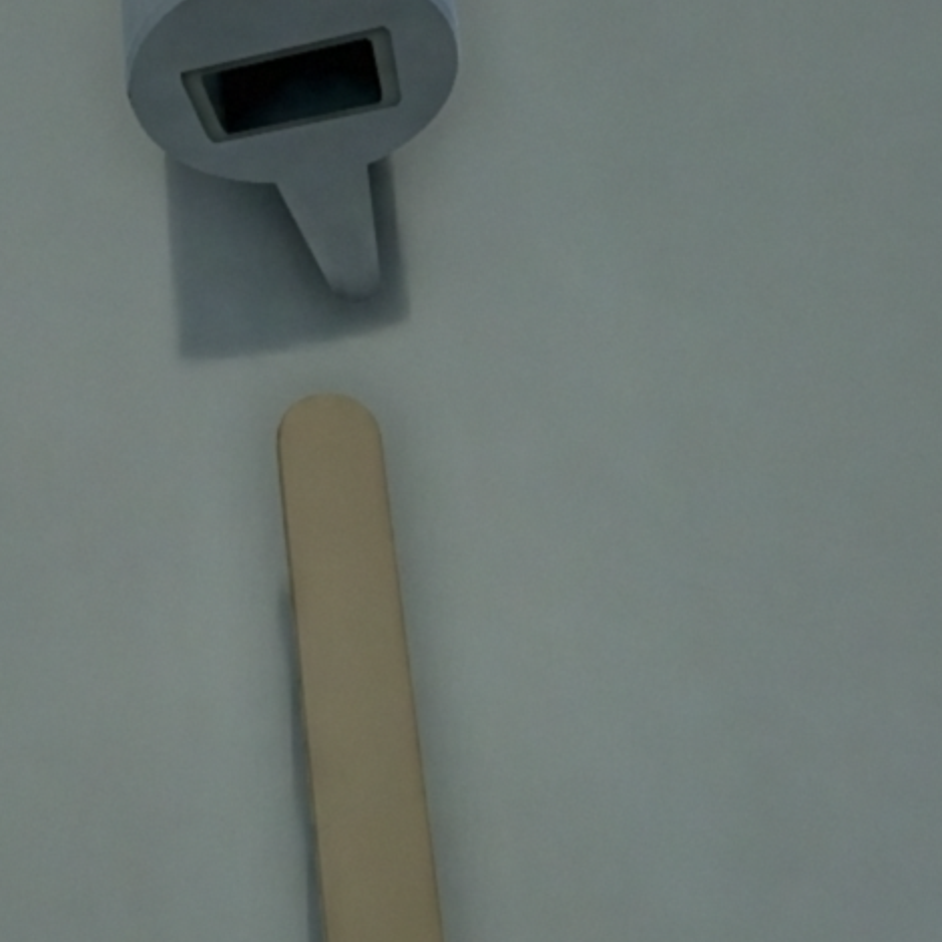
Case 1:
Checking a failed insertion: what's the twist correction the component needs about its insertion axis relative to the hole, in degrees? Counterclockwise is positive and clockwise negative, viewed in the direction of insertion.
16°
